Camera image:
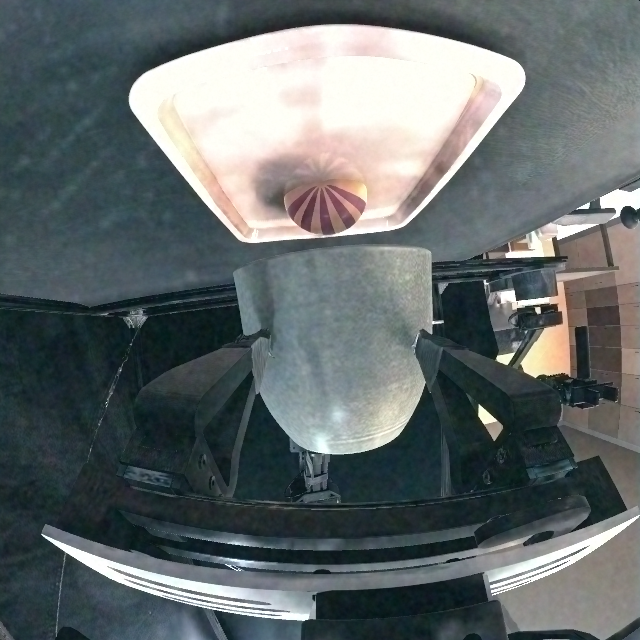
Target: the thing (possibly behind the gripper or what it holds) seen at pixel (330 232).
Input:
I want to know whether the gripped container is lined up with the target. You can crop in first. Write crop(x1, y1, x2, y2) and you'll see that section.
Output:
crop(170, 90, 490, 410)
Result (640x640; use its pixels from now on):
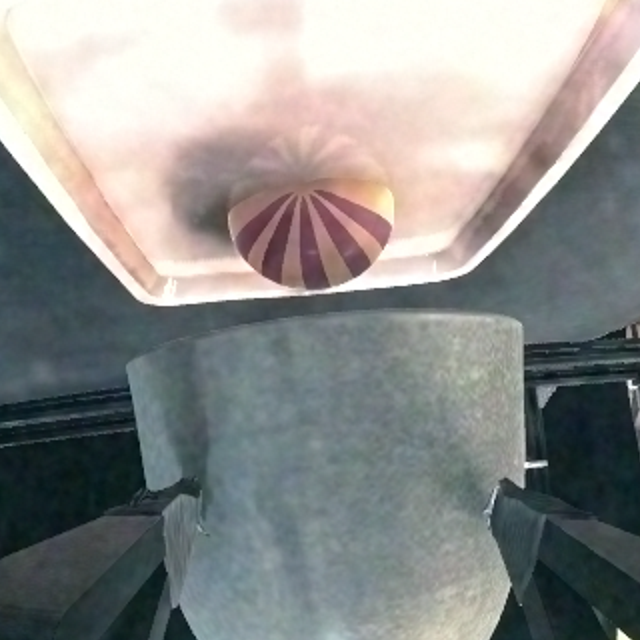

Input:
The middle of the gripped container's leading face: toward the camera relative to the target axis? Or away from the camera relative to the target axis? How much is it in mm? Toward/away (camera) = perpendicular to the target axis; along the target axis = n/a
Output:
Hard to tell from this view: probably between 10.0 mm toward and 0.0 mm. A closer look or another angle would help.

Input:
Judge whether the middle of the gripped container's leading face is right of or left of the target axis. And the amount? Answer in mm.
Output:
Left, 0.5 mm

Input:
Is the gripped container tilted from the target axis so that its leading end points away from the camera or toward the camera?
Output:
Toward

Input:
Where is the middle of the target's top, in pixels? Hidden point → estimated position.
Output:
[320, 285]

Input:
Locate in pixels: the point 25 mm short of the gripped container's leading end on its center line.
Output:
[333, 421]

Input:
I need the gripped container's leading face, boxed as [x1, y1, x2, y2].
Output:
[128, 305, 520, 368]

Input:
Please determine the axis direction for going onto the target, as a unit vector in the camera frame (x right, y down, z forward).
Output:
[-0.11, -0.99, 0.03]

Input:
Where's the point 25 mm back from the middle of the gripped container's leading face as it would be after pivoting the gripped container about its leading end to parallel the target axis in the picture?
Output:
[335, 420]

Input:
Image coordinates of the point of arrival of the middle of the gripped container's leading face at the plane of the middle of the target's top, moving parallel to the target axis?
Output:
[318, 280]
